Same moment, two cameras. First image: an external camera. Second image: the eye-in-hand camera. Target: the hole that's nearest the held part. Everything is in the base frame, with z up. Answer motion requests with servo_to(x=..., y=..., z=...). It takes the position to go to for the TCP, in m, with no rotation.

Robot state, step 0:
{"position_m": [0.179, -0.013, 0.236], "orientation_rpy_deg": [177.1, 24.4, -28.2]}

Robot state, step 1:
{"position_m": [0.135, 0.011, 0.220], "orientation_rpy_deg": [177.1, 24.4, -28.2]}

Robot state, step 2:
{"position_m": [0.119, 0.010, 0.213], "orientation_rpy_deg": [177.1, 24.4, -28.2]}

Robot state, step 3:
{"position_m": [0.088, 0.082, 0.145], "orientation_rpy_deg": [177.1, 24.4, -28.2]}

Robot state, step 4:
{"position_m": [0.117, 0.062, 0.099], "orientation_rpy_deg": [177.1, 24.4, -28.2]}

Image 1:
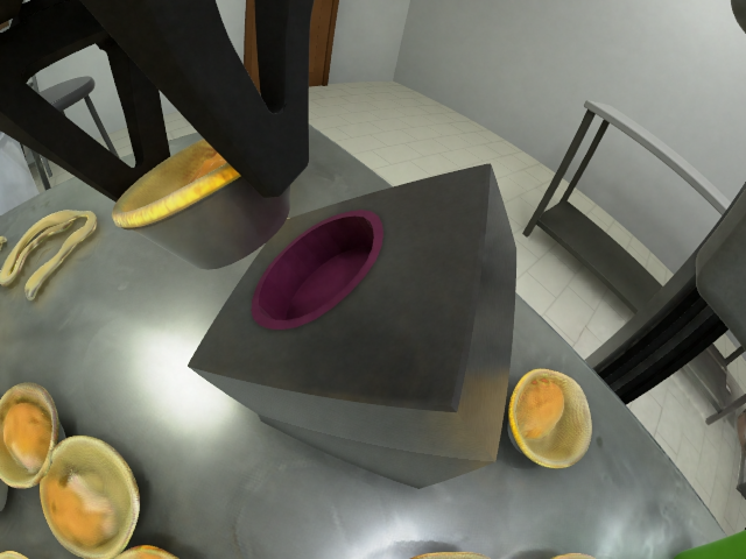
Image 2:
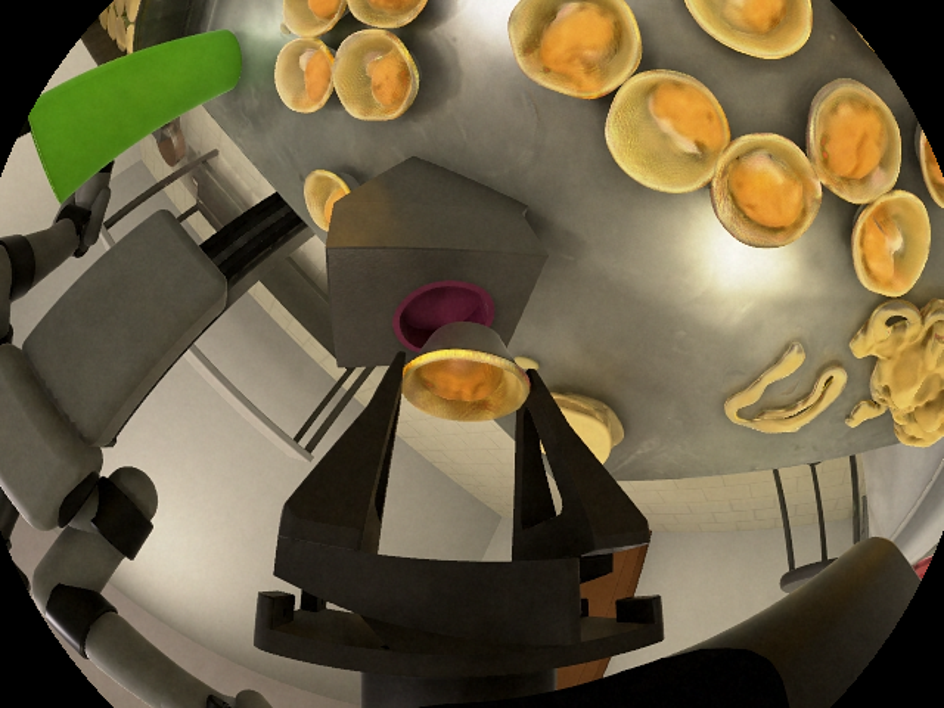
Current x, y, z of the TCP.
[0.117, 0.062, 0.099]
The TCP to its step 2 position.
servo_to(x=0.119, y=0.010, z=0.213)
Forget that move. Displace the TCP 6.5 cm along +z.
servo_to(x=0.117, y=0.062, z=0.164)
